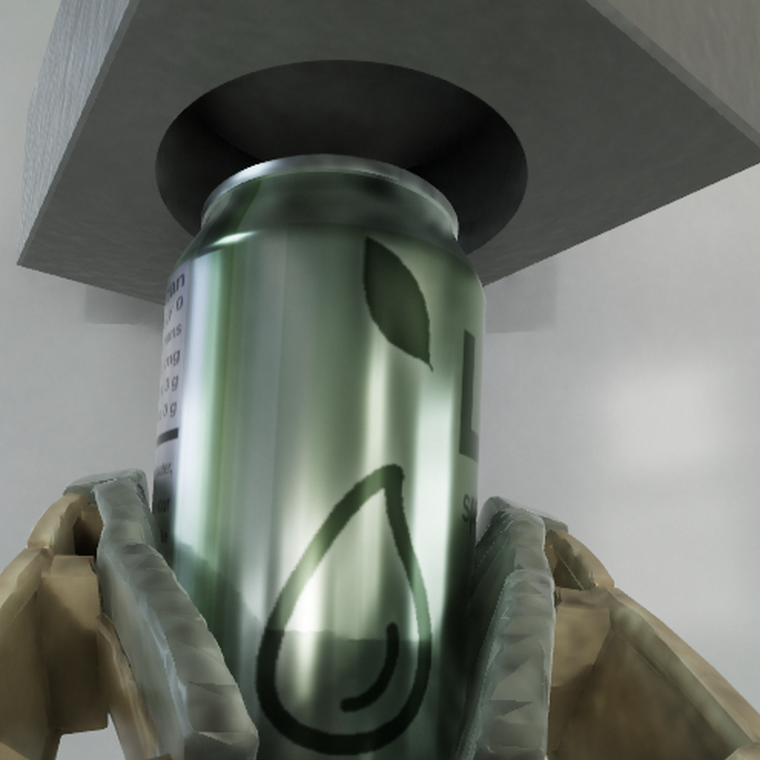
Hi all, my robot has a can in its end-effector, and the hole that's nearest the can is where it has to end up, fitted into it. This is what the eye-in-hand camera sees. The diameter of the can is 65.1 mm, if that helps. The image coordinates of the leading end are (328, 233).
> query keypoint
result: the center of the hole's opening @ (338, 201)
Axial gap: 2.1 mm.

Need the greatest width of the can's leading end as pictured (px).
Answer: 256
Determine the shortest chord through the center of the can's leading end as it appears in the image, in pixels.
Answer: 136
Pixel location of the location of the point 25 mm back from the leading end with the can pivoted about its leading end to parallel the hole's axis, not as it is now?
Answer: (322, 350)
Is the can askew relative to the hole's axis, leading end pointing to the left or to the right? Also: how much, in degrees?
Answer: 0°
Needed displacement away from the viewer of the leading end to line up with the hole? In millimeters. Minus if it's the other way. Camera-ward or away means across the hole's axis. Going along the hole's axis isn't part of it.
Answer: -8.2
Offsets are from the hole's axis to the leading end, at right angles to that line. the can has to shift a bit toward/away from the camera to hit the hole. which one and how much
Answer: toward, 8.2 mm
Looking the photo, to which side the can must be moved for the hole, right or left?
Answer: Right
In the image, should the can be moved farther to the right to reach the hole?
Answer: Yes
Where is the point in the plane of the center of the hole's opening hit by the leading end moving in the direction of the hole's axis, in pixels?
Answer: (329, 224)
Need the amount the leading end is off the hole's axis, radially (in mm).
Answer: 8.4
